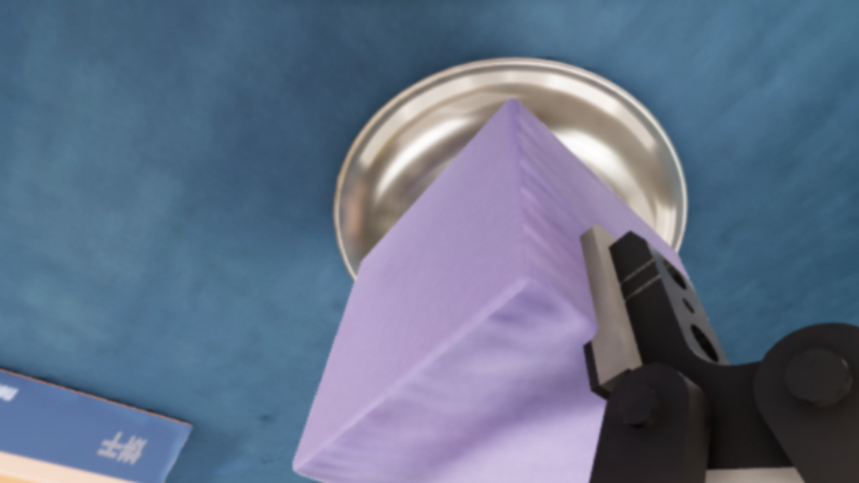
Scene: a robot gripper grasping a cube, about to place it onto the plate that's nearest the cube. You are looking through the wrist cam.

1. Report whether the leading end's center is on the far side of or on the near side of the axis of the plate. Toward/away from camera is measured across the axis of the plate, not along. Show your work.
Leading end at [519, 255], plate at [513, 263]
Gap along the axis ≈ 24.8 mm
Pushed straight on, it lands at [515, 214]
Its miss has a component of 48.5 px to the near side
Scale that way ≈ 2.22 px/mm
Offset = 48.5 / 2.22 = 21.8 mm
Answer: Near side
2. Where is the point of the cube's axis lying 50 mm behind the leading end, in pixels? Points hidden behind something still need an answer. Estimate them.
[528, 383]
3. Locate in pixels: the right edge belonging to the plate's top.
[655, 251]
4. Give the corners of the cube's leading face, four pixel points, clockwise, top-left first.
[512, 92], [677, 251], [524, 359], [360, 260]
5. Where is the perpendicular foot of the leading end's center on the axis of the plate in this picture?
[517, 306]
